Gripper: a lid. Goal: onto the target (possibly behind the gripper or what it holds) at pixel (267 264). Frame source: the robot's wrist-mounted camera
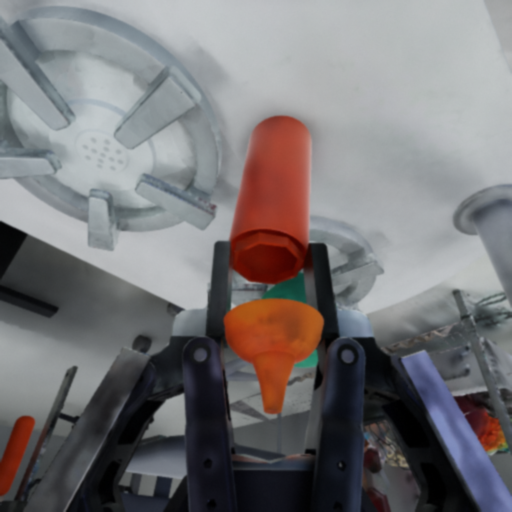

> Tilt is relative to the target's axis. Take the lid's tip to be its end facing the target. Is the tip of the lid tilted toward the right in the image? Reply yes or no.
no
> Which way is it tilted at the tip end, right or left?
left
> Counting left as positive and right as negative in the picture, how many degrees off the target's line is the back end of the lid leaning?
-3°
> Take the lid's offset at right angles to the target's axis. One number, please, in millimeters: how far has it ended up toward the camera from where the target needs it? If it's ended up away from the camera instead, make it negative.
+3.1 mm
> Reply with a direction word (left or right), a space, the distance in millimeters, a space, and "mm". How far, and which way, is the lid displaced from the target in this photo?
right 2.5 mm
